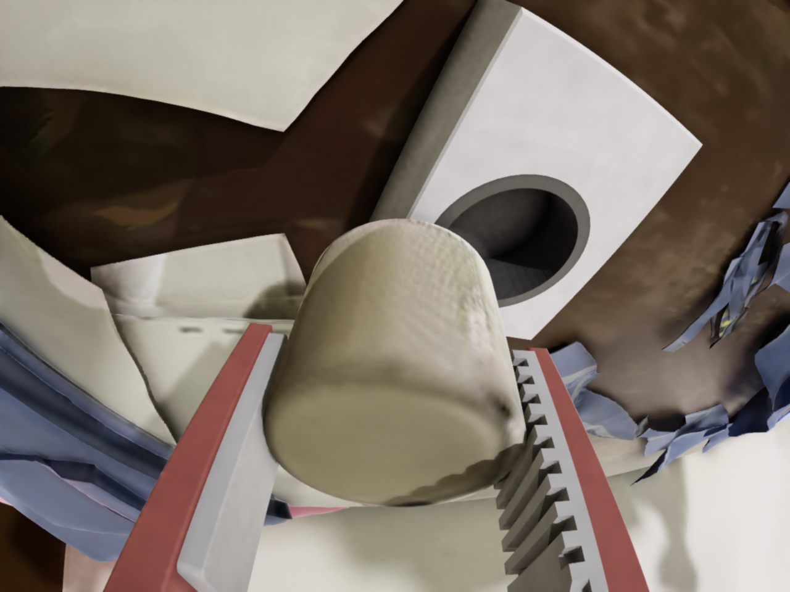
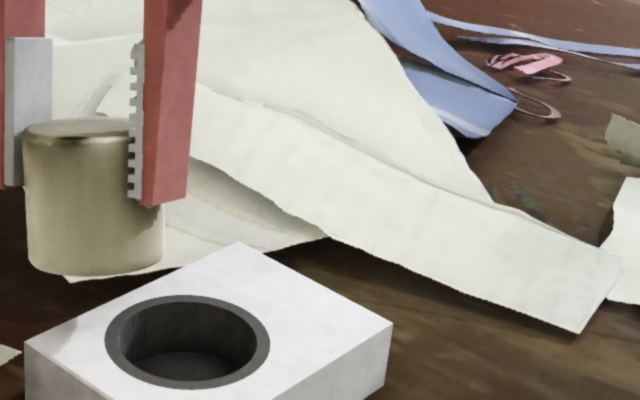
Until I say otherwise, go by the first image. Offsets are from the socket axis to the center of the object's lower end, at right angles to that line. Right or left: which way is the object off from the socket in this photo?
It's off to the left.

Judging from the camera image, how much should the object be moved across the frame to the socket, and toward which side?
27.1 mm toward the right

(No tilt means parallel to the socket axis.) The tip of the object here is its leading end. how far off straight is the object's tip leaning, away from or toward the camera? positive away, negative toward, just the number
+14°

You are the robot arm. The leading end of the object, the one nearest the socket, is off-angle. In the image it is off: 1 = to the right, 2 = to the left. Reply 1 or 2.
1

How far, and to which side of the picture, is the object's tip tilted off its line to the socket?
5° to the right

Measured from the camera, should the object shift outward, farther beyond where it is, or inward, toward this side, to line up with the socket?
Outward
